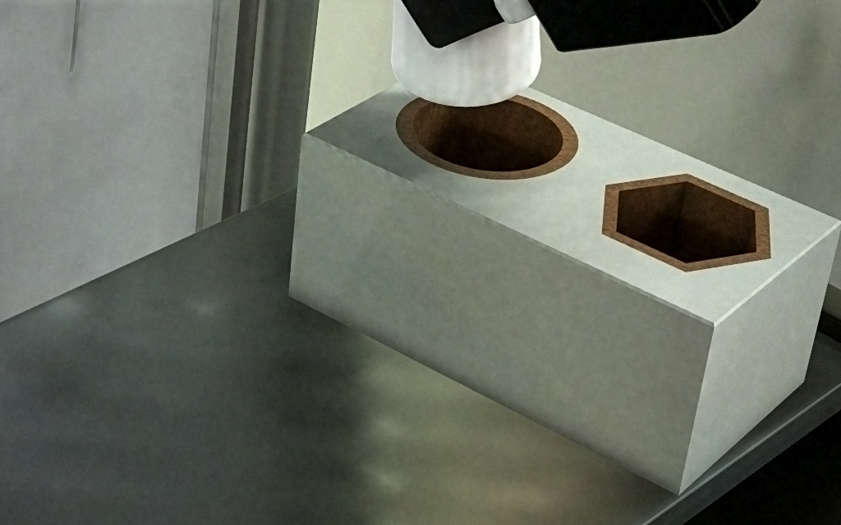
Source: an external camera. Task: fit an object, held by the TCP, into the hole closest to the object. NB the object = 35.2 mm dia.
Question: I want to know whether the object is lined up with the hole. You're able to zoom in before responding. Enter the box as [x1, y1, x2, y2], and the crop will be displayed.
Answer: [240, 0, 630, 390]
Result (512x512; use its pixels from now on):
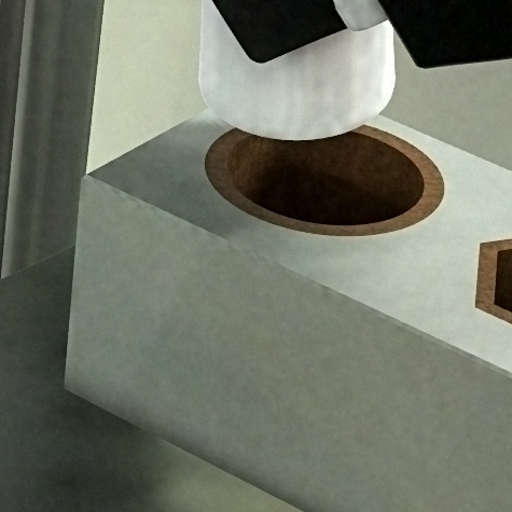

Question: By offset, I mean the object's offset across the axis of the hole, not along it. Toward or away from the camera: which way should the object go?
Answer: Toward the camera

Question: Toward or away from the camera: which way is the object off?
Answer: Away from the camera

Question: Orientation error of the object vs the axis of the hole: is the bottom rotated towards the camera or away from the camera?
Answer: Away

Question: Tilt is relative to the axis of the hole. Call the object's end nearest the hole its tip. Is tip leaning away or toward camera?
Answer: away

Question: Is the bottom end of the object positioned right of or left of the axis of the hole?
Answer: Left

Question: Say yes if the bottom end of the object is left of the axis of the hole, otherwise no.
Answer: Yes

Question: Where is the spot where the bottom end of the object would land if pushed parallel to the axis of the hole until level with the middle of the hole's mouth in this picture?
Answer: (288, 157)

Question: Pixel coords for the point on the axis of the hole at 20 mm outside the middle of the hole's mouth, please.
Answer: (338, 76)

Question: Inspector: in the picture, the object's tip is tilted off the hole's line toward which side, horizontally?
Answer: Right

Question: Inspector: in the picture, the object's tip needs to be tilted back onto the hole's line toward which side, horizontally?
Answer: Left

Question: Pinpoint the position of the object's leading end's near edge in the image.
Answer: (290, 145)

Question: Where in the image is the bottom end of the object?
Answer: (296, 90)

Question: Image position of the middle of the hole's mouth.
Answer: (324, 174)
